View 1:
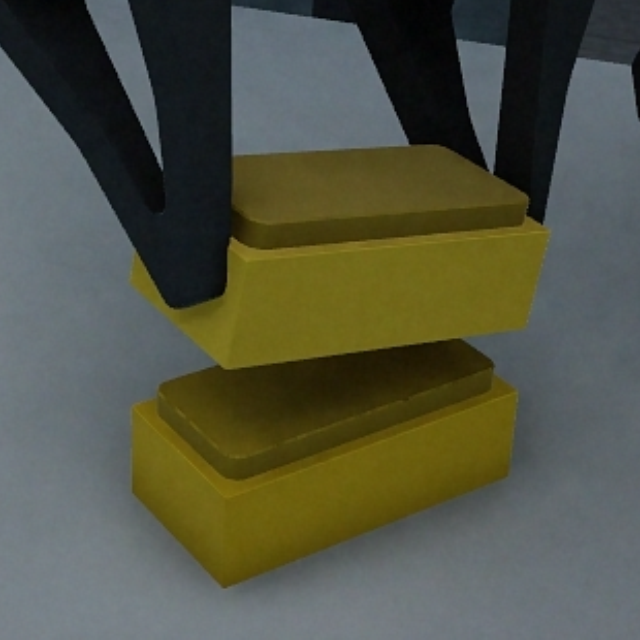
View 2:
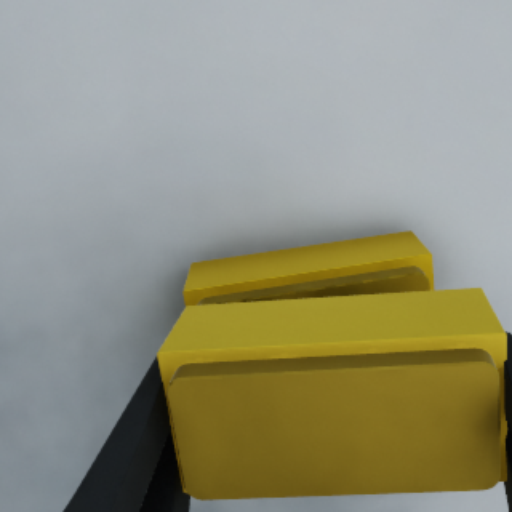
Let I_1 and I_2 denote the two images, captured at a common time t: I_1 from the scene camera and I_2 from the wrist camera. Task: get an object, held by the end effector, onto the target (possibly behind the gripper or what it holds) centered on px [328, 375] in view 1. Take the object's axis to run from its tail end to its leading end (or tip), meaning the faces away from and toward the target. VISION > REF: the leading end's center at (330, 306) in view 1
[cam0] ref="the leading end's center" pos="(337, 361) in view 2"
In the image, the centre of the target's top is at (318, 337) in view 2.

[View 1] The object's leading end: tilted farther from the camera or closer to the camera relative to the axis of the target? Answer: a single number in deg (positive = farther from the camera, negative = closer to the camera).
-6
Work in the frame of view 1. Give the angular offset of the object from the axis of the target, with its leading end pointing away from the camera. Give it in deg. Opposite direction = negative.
-6
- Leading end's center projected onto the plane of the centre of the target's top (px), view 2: (327, 326)
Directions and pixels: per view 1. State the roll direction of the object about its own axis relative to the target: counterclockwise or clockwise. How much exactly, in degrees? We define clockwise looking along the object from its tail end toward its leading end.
Clockwise, 1 degree
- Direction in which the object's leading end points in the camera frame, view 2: [0.05, -0.26, 0.96]
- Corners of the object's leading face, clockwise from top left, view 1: (128, 283), (416, 254), (526, 329), (225, 370)
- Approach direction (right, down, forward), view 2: [-0.12, -0.25, 0.96]
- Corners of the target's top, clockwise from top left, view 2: (190, 306), (430, 270), (436, 366), (209, 404)
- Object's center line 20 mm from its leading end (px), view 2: (334, 421)
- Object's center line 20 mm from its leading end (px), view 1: (352, 200)
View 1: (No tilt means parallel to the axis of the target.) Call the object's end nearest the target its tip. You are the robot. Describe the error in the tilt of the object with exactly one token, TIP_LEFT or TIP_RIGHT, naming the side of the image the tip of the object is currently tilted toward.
TIP_LEFT
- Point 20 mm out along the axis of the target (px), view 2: (329, 384)
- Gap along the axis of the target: 16.3 mm
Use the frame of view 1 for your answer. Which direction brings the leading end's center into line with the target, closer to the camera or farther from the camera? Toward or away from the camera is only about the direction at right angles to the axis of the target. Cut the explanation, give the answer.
Farther
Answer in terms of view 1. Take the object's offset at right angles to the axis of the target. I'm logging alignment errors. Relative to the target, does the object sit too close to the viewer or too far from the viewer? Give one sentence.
It sits too close to the viewer.
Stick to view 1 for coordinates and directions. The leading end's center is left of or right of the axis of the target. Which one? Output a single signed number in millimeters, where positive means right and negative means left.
-0.3
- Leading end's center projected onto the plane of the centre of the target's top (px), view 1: (325, 386)
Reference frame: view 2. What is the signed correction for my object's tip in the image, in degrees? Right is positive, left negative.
-10°
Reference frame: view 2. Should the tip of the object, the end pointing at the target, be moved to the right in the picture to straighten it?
No
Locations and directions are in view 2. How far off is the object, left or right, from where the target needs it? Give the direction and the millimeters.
2.8 mm right
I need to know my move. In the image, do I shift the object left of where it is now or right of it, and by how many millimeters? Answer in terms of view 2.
Left of it, 2.8 mm
